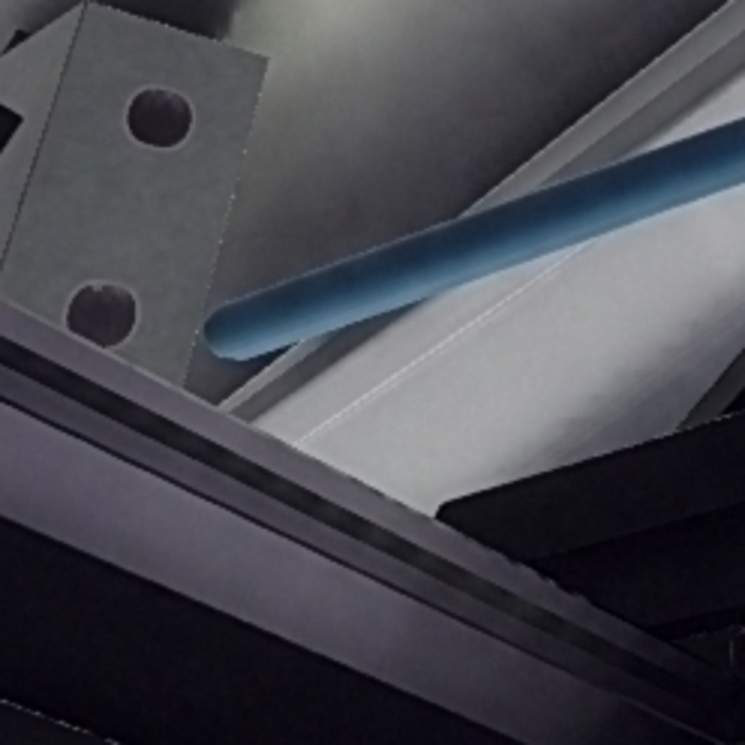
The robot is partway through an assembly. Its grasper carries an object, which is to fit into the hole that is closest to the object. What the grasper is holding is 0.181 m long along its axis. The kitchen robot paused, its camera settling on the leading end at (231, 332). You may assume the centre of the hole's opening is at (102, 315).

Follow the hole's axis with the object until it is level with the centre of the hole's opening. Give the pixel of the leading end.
(118, 372)
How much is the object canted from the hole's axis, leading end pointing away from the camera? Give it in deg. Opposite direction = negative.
-6
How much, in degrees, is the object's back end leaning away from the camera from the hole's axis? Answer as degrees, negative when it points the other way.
+6
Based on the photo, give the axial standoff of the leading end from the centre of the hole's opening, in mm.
35.6
